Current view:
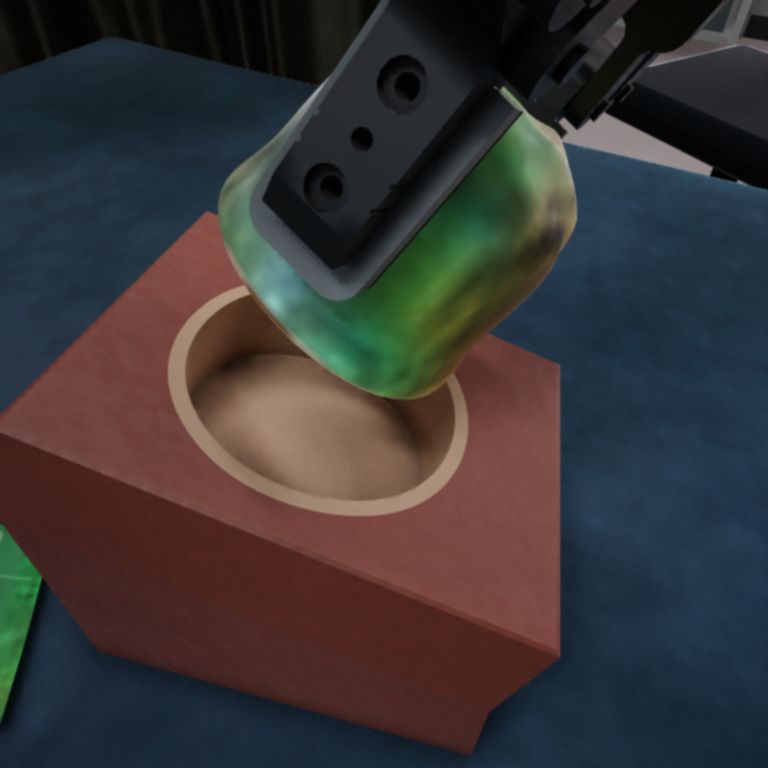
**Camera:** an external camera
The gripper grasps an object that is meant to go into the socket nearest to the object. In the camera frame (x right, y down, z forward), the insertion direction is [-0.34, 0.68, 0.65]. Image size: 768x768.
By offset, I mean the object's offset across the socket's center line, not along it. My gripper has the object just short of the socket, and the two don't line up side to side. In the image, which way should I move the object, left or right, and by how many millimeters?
Right, 5.9 mm
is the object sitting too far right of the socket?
no
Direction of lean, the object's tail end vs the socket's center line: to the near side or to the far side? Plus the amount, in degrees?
8 deg to the far side
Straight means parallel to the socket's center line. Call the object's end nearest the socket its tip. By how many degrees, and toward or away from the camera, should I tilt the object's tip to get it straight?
8 degrees, away from the camera.
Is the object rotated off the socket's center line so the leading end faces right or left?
Left
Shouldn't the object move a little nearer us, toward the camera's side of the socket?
Yes
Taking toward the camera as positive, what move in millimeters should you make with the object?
4.1 mm
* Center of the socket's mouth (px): [328, 380]
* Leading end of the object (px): [336, 287]
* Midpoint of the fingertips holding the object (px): [382, 228]
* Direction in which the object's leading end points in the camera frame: [-0.67, 0.58, 0.46]
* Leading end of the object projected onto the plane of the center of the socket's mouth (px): [309, 360]
